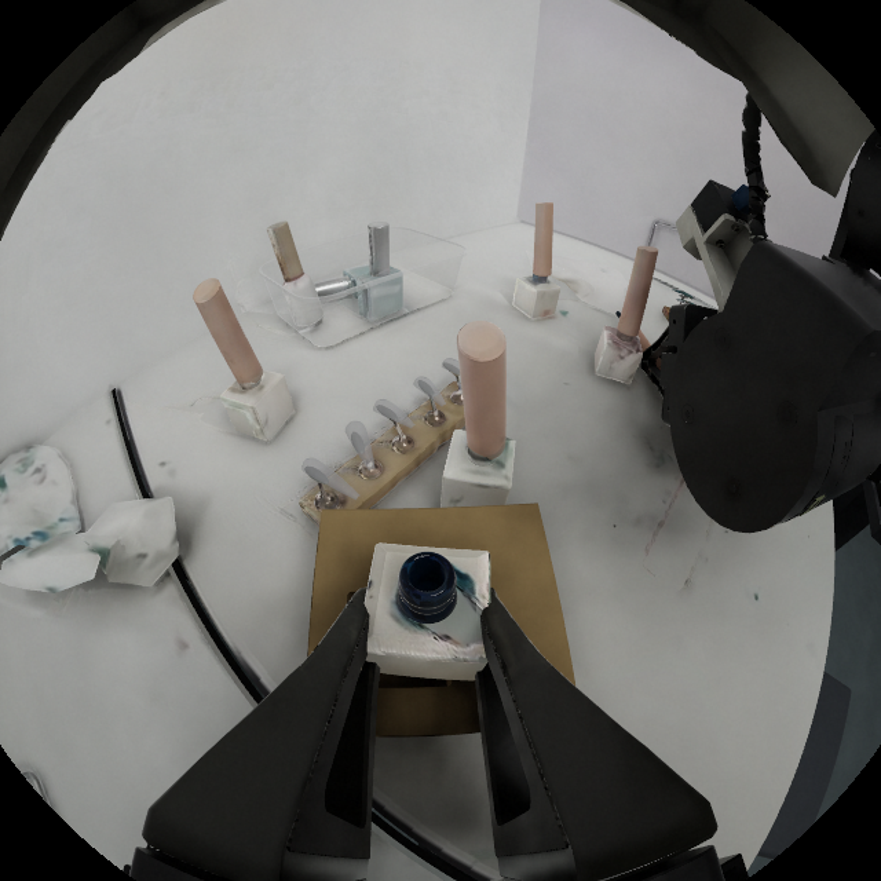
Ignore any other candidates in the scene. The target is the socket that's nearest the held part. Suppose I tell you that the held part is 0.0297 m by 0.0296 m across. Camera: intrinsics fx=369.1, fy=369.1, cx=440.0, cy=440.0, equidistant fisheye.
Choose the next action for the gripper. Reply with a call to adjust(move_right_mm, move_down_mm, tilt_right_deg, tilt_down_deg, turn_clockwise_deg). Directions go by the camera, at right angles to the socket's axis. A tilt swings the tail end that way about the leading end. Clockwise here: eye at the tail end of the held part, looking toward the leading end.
adjust(-9.5, 2.3, 1, 5, -8)

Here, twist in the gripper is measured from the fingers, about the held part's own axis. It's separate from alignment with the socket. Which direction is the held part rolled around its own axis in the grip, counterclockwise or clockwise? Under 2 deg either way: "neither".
Clockwise

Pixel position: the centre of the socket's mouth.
(396, 638)

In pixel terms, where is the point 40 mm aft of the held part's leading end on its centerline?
(427, 576)

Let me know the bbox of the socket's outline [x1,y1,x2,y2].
[344, 590, 452, 686]

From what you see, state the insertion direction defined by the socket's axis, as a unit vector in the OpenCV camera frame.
[-0.04, 0.67, 0.74]

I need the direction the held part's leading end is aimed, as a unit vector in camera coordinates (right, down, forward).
[-0.02, 0.73, 0.69]

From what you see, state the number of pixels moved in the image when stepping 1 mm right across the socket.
3.3

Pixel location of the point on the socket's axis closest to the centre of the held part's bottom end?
(396, 637)

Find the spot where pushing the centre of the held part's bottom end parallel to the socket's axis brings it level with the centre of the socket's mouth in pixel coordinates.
(428, 632)

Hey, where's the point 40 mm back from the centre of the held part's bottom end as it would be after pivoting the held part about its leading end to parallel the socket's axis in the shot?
(430, 590)
